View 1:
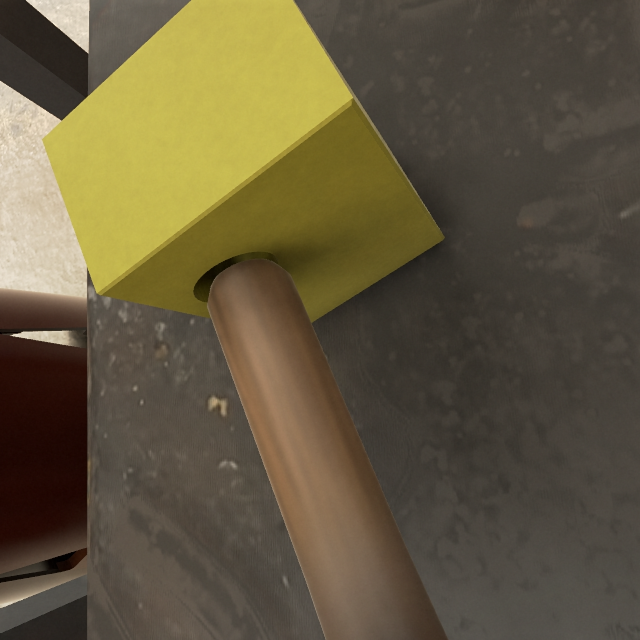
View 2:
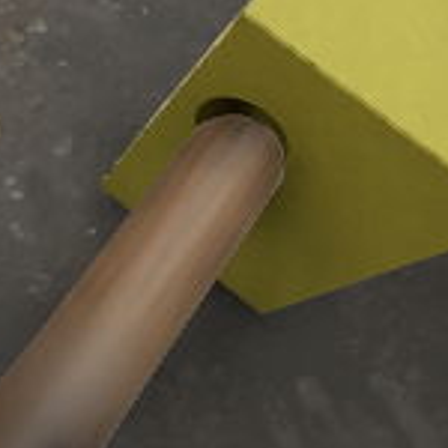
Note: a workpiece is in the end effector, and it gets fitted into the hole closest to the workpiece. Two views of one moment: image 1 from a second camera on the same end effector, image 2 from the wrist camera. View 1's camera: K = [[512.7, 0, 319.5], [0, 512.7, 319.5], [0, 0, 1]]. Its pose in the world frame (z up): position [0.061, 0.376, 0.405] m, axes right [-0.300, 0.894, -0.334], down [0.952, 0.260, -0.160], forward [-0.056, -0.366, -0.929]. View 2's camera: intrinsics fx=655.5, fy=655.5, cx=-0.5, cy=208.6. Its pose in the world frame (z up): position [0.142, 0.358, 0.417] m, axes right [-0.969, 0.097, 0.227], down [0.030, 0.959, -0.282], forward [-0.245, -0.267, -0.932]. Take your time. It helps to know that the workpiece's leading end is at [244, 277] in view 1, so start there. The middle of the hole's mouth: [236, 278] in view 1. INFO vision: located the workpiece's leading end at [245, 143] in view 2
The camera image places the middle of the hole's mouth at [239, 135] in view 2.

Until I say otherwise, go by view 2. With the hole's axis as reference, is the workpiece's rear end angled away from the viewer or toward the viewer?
Toward

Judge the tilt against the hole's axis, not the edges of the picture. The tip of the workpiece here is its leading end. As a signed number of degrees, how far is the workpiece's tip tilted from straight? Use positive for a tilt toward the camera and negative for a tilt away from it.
-5°

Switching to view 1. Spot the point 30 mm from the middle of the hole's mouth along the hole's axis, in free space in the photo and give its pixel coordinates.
[285, 384]

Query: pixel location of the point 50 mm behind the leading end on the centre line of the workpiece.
[319, 469]

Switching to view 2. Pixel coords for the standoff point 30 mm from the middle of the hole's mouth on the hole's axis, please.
[173, 228]

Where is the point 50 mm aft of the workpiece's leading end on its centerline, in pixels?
[131, 301]

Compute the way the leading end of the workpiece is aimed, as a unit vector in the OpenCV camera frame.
[0.61, -0.66, 0.44]

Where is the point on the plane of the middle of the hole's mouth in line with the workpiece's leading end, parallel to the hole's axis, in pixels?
[248, 140]

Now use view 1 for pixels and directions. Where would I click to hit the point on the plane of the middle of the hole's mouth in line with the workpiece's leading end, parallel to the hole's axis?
[242, 273]
